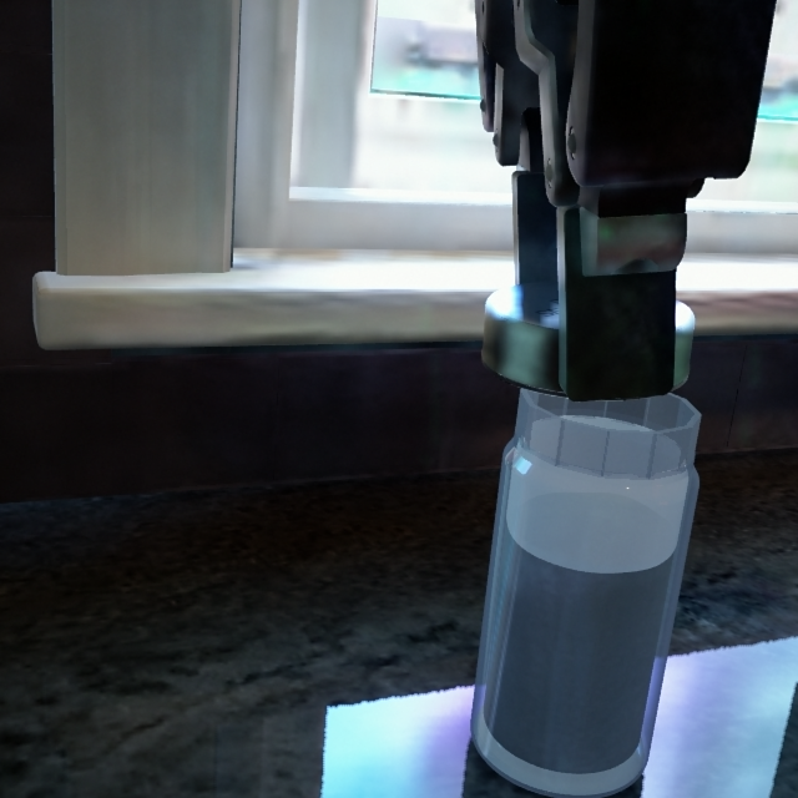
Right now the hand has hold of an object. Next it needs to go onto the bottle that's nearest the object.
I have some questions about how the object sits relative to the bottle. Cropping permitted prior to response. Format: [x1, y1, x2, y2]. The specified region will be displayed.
[418, 200, 798, 580]
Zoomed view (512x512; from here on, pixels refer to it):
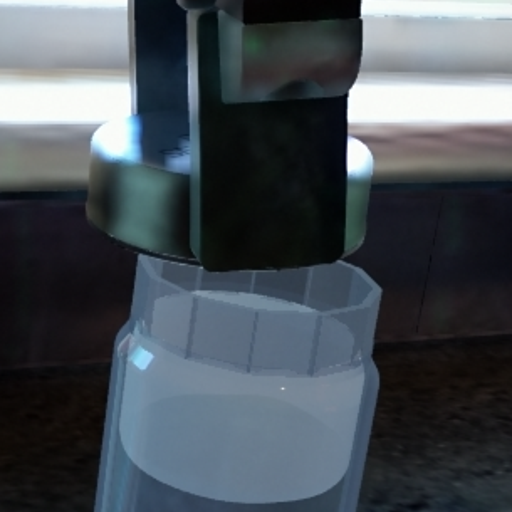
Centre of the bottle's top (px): x=258, y=272
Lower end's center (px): x=223, y=224
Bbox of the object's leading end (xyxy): [86, 184, 364, 272]
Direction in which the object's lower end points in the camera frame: [-0.03, 0.94, 0.35]
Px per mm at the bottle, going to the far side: 1.9
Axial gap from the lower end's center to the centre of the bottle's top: 6 mm
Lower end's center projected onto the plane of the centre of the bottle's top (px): x=218, y=258
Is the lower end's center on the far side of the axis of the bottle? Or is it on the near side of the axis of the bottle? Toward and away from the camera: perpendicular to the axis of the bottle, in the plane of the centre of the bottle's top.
Far side
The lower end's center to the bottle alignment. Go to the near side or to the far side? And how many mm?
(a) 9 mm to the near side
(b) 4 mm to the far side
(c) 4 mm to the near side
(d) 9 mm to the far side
c
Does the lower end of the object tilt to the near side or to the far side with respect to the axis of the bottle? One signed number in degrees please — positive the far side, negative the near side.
2
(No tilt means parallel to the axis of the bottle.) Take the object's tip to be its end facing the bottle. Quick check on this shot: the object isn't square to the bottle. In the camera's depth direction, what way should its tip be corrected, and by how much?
Toward the camera, 2°
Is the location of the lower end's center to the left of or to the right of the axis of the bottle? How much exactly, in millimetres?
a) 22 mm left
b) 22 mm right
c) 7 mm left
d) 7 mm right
c
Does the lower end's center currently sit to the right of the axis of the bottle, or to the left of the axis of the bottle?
Left
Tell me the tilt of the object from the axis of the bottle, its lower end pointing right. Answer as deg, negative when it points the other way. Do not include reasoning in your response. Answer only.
3
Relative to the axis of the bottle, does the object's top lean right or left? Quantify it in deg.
3° left
